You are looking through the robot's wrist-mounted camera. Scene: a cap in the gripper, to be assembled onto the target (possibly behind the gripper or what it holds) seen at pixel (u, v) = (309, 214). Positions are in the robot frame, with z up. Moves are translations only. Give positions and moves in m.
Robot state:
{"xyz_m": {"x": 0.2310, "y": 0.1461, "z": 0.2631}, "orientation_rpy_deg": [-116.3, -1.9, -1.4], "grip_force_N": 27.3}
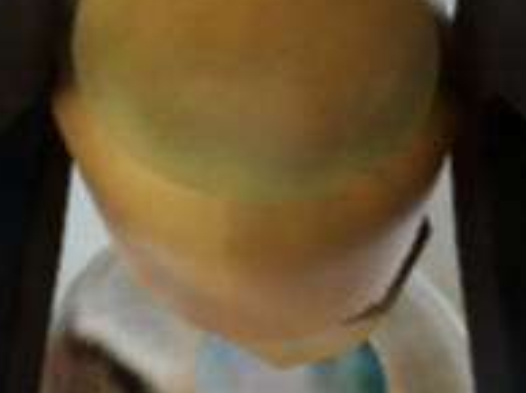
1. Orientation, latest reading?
[-116.3, -1.9, -1.4]
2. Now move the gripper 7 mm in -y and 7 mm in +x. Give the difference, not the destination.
{"x": 0.0070, "y": -0.0070, "z": 0.0000}
